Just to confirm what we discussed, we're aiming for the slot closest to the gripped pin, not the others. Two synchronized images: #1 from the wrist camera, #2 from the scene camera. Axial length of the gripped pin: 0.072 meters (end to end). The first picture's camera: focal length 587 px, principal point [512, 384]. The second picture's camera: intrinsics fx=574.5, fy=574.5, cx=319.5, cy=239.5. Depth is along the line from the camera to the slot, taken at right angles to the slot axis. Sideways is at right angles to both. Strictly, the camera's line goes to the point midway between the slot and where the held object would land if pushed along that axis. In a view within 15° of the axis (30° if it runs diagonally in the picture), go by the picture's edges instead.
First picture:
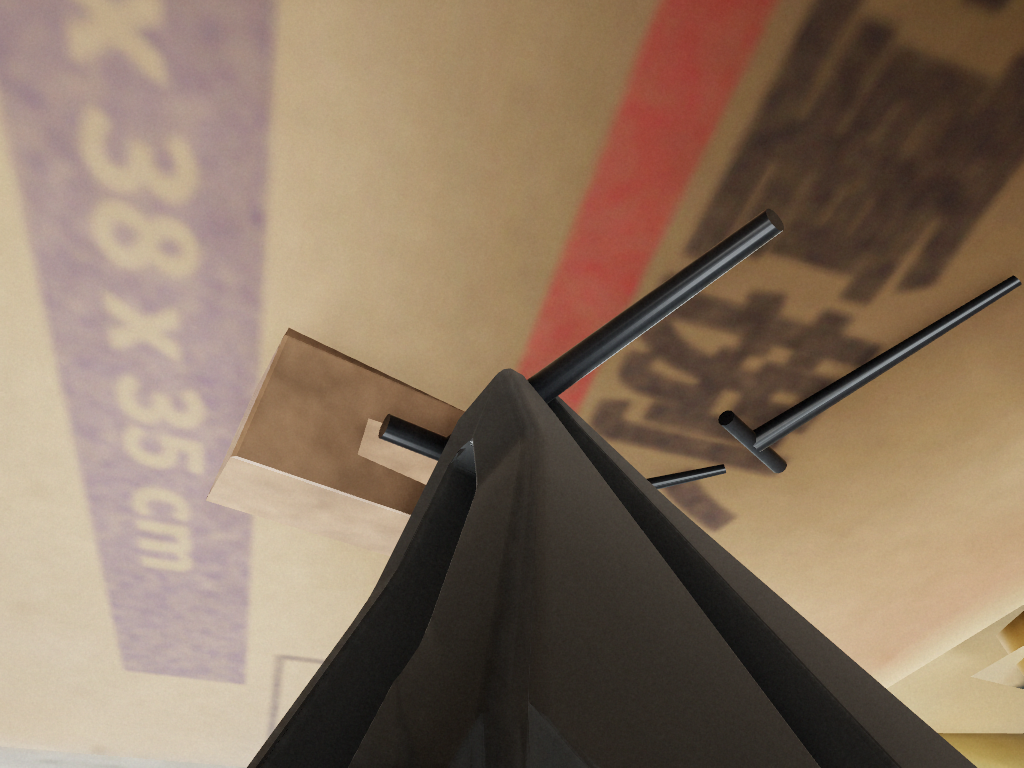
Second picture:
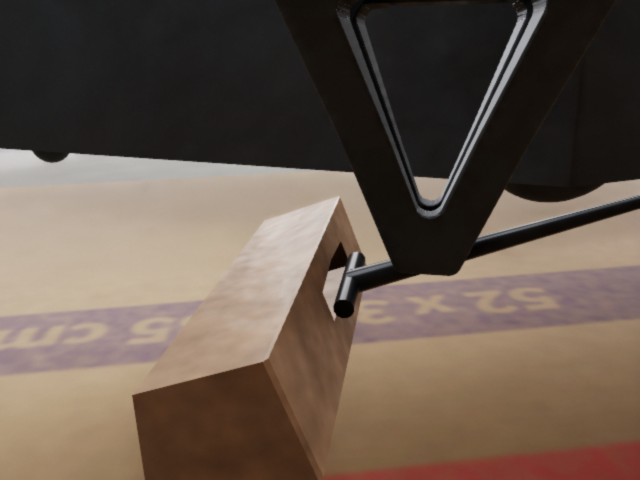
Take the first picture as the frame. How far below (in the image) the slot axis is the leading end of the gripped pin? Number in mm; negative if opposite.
-0.6
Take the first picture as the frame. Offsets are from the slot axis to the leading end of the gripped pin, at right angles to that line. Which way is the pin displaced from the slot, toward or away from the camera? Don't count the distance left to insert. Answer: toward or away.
away
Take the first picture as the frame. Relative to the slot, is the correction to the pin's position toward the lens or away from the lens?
Toward the lens
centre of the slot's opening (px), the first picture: [440, 465]
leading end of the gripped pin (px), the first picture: [446, 457]
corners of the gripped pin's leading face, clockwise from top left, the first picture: [382, 420], [509, 471], [506, 491], [376, 441]
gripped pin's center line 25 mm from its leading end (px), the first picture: [518, 405]
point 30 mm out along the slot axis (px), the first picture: [529, 402]
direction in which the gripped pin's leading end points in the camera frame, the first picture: [-0.54, 0.42, 0.73]
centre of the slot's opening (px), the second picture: [337, 277]
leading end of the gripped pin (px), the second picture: [341, 284]
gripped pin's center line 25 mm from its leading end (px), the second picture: [440, 257]
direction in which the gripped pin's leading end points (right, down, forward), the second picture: [-0.92, 0.28, 0.27]
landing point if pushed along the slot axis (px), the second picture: [340, 285]
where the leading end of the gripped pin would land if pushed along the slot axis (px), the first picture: [445, 458]
